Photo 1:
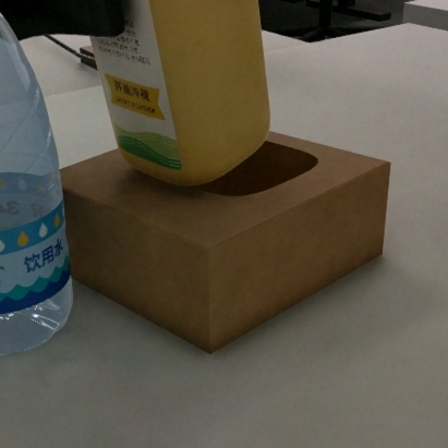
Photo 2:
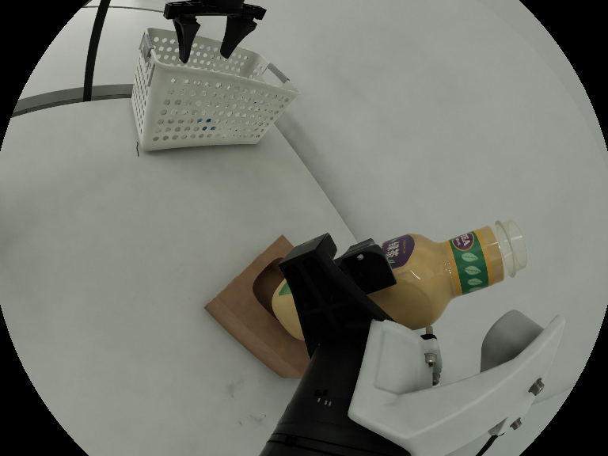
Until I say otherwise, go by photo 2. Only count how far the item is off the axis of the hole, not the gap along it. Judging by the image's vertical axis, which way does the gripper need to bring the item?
Up

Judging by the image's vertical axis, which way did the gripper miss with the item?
Down

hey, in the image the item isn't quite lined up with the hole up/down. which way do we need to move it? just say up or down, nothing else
up

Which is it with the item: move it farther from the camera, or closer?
Move it farther from the camera, 4.6 mm.

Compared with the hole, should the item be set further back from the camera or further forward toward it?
Further back

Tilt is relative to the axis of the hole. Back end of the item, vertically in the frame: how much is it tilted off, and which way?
11°, down

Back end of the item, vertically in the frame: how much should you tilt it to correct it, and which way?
11°, up

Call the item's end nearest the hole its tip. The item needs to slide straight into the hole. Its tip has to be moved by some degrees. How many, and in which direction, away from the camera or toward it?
8 degrees, away from the camera.

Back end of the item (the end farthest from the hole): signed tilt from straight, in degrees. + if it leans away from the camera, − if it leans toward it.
8°

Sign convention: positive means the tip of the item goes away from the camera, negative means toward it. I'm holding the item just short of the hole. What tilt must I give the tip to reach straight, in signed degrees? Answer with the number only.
8
